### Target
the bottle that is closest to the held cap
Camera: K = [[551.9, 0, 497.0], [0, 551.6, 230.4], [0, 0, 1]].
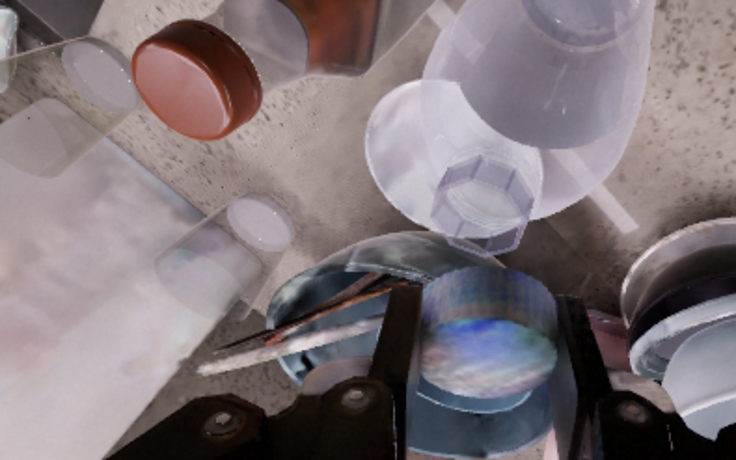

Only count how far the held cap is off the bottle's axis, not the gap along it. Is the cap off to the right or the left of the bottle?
It's off to the right.
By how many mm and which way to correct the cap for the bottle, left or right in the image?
11 mm left
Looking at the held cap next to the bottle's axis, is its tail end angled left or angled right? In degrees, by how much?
right, 14°
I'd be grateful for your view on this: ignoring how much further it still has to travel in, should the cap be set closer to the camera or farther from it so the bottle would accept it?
closer
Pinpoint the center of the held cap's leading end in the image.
[486, 311]
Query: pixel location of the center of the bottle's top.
[477, 219]
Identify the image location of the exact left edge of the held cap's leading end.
[417, 298]
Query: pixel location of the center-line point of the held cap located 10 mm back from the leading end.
[485, 346]
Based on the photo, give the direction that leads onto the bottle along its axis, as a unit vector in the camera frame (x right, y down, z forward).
[0.24, -0.63, 0.74]
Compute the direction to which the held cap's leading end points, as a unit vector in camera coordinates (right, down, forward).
[0.01, -0.69, 0.72]
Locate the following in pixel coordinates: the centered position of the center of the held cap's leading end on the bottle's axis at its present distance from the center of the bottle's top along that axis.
[446, 290]
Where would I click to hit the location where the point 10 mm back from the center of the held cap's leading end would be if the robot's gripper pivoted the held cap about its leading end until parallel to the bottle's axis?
[475, 344]
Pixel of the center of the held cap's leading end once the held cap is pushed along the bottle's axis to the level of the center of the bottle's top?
[512, 238]
